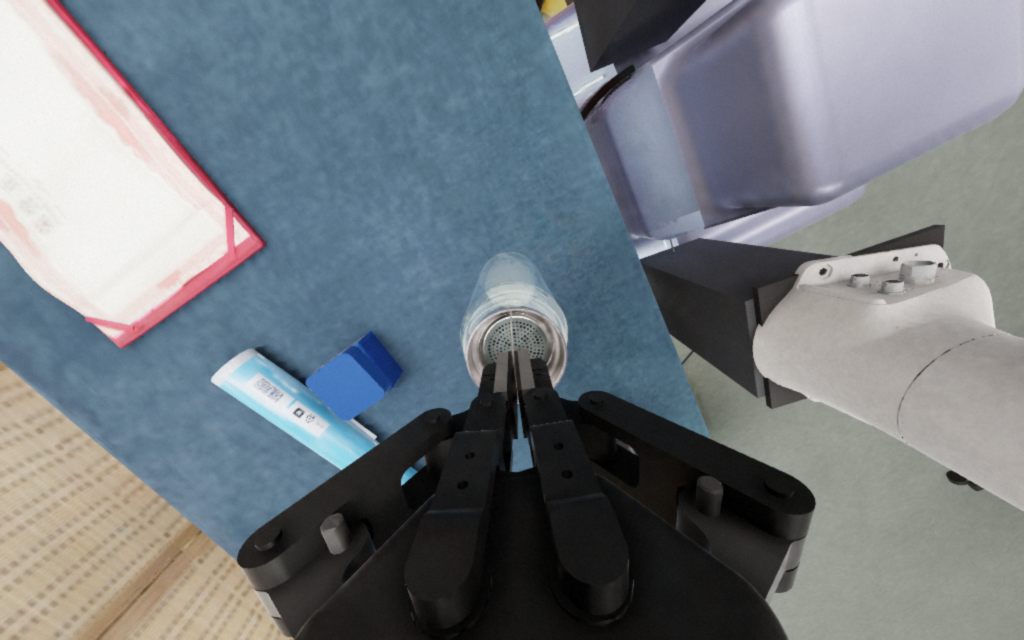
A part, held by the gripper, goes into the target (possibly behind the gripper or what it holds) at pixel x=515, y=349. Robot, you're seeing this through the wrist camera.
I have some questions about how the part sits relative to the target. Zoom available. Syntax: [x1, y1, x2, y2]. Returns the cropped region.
[400, 250, 580, 430]
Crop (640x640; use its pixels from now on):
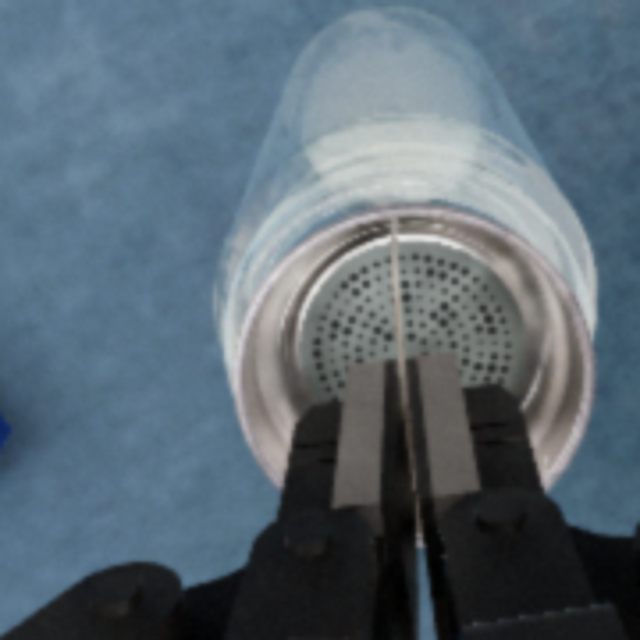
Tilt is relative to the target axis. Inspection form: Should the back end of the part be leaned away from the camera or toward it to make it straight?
The back end should be leaned 5° away from the camera.
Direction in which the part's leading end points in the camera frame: [0.00, -0.24, 0.97]
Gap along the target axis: 4 mm
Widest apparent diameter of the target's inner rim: 328 px
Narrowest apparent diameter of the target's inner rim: 299 px
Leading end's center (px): (412, 349)
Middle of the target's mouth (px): (410, 355)
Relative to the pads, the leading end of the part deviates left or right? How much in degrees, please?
Can't tell exactly from this view: probably between 11° left and 39° right. A closer look or another angle would help.
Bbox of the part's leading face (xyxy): [273, 213, 551, 477]
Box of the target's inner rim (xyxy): [246, 197, 573, 499]
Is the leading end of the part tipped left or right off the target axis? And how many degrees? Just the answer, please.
Right, 1°
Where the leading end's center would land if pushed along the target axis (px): (411, 338)
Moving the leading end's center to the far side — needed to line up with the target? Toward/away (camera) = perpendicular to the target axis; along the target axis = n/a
Yes
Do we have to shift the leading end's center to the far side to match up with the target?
Yes
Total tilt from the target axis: 5°
